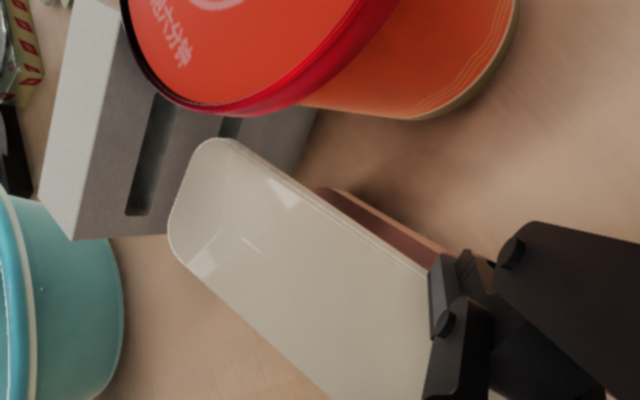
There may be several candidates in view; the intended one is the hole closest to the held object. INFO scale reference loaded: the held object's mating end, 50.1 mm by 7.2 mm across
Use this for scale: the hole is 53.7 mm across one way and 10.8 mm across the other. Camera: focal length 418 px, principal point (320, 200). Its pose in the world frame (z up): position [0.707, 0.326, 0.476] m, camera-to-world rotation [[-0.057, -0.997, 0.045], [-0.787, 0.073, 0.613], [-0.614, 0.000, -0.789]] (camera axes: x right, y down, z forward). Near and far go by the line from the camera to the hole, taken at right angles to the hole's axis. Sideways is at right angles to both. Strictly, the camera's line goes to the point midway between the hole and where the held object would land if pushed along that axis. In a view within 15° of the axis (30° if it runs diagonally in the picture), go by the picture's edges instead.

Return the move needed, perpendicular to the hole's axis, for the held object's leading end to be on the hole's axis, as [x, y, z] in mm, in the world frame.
[0.4, -0.3, 0.3]
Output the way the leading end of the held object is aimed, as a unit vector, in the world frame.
[0.58, 0.79, 0.18]
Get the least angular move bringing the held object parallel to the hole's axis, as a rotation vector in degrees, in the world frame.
[-9, 5, 5]
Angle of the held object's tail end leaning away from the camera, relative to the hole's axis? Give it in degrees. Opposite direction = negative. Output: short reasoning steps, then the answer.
Leading end at (185, 186)
50 mm back along its center line: (285, 265)
If it were straight, that would be at (272, 258)
The difference has a component of 17.0 px further from the camera
At about 1.72 px/mm, that's 17.0 / 1.72 = 9.9 mm
Its tail end leans asin(9.9 / 50) = 11° that way, so its leading end points nearer to the camera
Answer: +11
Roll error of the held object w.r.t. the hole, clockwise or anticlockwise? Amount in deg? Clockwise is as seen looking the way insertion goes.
1° clockwise
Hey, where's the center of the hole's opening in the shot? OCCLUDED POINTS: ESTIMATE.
(151, 157)
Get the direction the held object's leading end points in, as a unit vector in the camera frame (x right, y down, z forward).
[-0.77, -0.52, 0.37]
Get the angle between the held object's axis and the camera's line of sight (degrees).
53
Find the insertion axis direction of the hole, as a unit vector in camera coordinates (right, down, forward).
[-0.70, -0.45, 0.55]
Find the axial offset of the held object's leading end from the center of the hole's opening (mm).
25.6
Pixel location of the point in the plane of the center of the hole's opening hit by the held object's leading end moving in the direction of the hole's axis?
(152, 158)
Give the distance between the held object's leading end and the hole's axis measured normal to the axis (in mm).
0.6
